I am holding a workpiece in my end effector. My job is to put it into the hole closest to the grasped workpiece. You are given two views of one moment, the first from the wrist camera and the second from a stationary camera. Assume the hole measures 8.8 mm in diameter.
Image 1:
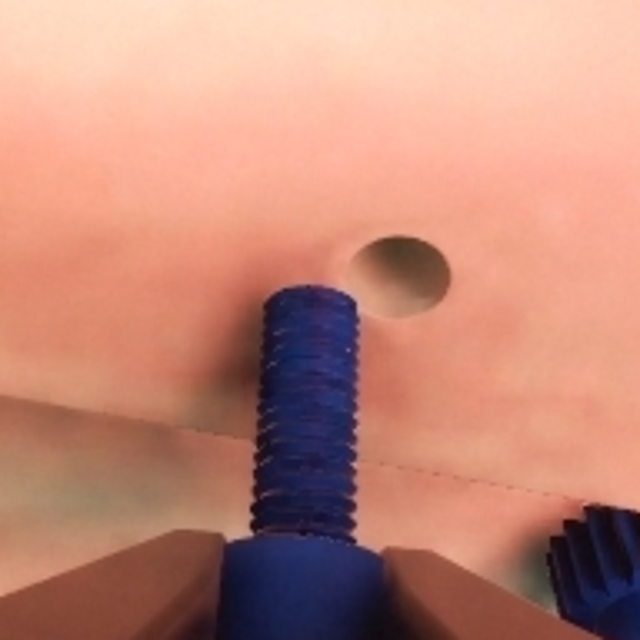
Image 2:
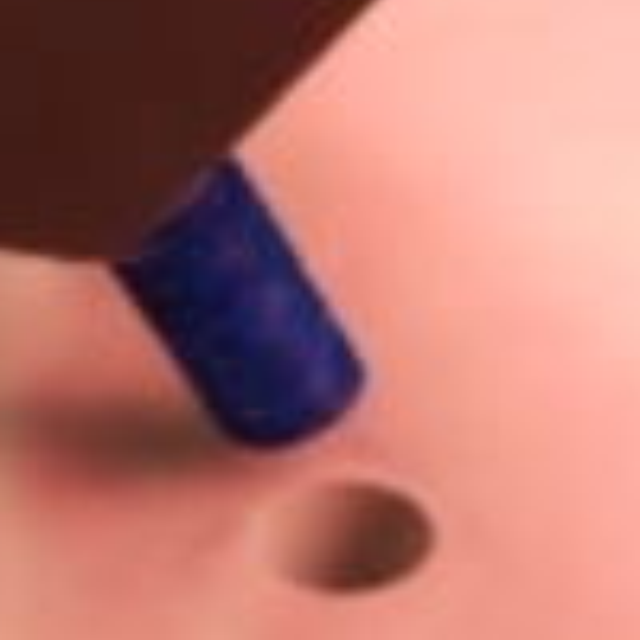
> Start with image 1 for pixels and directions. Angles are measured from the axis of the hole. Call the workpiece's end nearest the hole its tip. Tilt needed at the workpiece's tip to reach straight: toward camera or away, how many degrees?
Away, 25°
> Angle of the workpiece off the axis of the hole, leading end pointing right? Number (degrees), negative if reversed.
4
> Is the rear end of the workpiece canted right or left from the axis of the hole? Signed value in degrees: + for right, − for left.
-4
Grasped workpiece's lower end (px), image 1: (311, 307)
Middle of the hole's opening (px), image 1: (397, 280)
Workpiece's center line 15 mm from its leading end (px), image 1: (304, 487)
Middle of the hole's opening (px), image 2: (340, 533)
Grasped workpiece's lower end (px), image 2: (293, 400)
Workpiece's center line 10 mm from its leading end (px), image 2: (207, 269)
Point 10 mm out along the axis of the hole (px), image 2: (342, 374)
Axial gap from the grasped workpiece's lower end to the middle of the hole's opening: 3.6 mm
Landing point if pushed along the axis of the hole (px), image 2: (293, 452)
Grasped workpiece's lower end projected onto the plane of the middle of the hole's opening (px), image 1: (311, 281)
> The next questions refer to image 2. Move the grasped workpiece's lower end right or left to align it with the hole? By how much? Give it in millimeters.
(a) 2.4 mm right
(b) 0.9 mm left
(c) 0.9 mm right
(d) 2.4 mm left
a
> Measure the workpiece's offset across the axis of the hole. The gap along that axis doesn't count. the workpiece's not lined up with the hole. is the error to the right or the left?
to the left
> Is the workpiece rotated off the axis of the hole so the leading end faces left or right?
Right
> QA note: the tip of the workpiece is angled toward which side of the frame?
Right
